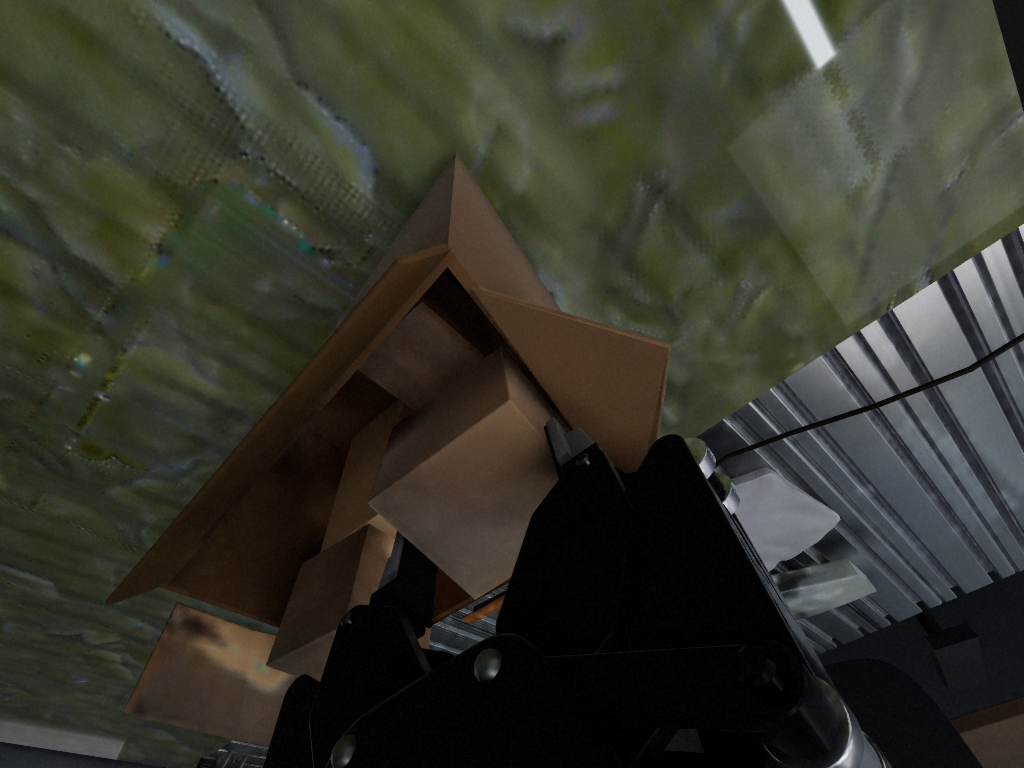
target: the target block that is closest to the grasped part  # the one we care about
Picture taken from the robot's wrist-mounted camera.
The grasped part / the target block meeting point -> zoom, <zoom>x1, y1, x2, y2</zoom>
<zoom>260, 170, 690, 600</zoom>
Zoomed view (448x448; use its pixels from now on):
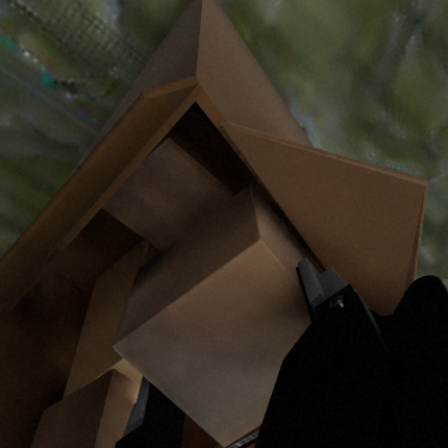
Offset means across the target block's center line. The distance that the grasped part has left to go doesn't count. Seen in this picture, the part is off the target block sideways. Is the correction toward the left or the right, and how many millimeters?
Toward the left, 33 mm
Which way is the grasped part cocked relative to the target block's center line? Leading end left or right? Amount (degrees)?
Right, 1 degree
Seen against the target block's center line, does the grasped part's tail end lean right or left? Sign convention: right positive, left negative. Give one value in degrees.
-1
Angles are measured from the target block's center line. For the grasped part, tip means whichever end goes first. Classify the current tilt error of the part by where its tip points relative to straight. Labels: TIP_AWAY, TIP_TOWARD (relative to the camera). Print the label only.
TIP_AWAY
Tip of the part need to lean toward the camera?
Yes
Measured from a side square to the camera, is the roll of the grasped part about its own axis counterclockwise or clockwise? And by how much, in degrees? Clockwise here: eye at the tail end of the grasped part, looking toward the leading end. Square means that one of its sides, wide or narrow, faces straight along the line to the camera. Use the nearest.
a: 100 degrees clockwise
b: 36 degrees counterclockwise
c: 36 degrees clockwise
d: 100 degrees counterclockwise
b
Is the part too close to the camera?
Yes.
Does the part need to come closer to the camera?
No.
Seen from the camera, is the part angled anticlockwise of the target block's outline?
No
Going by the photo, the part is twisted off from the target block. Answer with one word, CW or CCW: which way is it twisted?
CW
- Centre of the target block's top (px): (169, 203)
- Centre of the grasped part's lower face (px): (236, 274)
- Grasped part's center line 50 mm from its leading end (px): (240, 344)
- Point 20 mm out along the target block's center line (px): (167, 225)
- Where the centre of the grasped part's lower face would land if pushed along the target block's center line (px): (232, 193)
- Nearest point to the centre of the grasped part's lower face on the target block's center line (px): (159, 286)
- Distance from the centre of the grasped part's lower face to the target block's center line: 34 mm
